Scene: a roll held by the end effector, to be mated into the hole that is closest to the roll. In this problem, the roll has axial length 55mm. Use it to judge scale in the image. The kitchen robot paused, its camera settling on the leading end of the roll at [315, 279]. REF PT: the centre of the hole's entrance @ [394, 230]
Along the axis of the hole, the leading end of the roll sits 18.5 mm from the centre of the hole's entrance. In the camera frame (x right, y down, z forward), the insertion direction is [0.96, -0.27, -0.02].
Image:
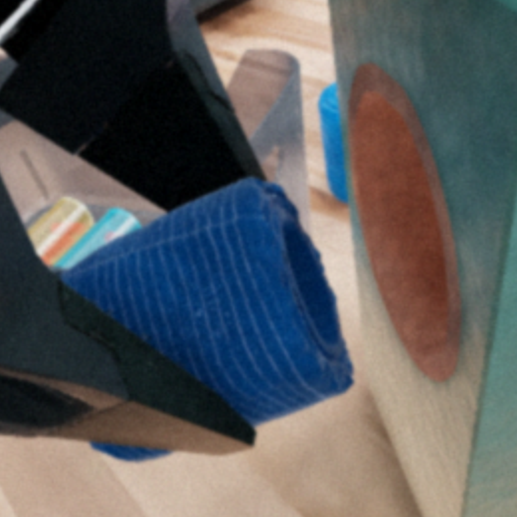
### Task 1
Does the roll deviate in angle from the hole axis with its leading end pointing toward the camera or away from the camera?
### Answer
Toward
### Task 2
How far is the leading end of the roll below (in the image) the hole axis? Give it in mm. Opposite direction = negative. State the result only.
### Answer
5
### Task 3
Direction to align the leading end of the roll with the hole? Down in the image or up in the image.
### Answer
Up
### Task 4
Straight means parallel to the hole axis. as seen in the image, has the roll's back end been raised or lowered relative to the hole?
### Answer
it's been lowered.
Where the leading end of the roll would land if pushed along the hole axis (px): [401, 254]
